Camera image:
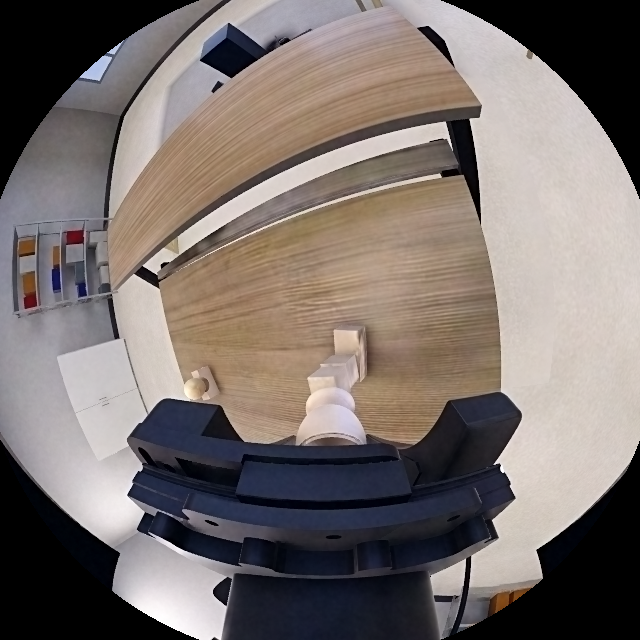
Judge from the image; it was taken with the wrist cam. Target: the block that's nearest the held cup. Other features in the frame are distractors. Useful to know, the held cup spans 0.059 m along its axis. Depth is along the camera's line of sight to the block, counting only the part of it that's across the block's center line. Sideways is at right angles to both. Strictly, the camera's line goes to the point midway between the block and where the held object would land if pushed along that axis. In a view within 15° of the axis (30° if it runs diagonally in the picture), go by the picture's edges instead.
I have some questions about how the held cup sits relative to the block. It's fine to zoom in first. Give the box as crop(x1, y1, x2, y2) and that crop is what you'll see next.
crop(270, 340, 400, 470)
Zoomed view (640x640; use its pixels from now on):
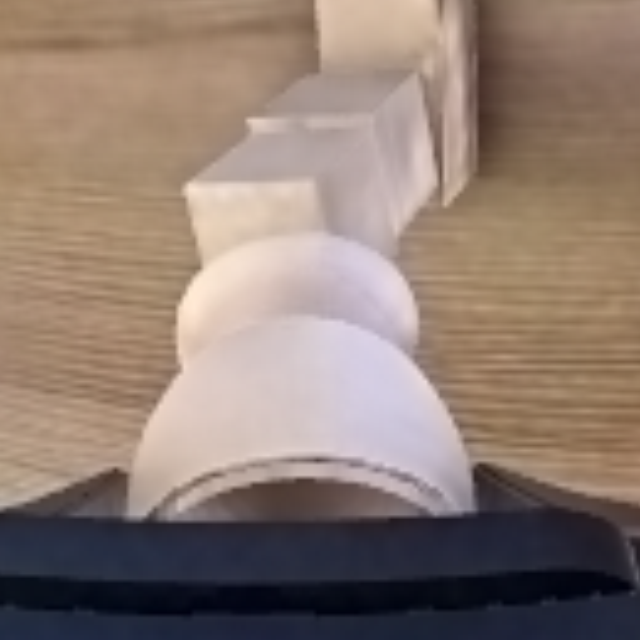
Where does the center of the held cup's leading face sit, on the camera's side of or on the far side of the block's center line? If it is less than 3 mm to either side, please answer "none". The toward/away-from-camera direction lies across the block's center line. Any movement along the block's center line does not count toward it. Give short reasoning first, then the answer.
Leading end at [297, 330], block at [261, 254]
Gap along the axis ≈ 20.9 mm
Pushed straight on, it lands at [344, 274]
Its miss has a component of 41.2 px towards the camera
Scale that way ≈ 4.2 px/mm
Offset = 41.2 / 4.2 = 9.8 mm
So: camera's side
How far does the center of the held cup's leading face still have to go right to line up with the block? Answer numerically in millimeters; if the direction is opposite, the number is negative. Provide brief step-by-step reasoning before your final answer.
Leading end at [297, 330], block at [261, 254]
Gap along the axis ≈ 20.9 mm
Pushed straight on, it lands at [344, 274]
Its miss has a component of 74.7 px right
Scale that way ≈ 5.3 px/mm
Offset = 74.7 / 5.3 = 14.1 mm
So: -14.1
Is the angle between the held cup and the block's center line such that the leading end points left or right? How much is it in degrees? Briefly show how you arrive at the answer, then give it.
Leading end at [297, 330]
30 mm back along its center line: [299, 446]
If it were straight, that would be at [213, 426]
The difference has a component of 75.5 px right
At about 6.6 px/mm, that's 75.5 / 6.6 = 11.4 mm
Its rear end leans asin(11.4 / 30) = 22° that way, so its leading end points left
So: 22° left
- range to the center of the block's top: 22.4 cm
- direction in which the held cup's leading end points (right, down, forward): [0.02, -0.26, 0.97]
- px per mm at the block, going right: 5.2
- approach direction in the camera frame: [0.45, -0.19, 0.87]
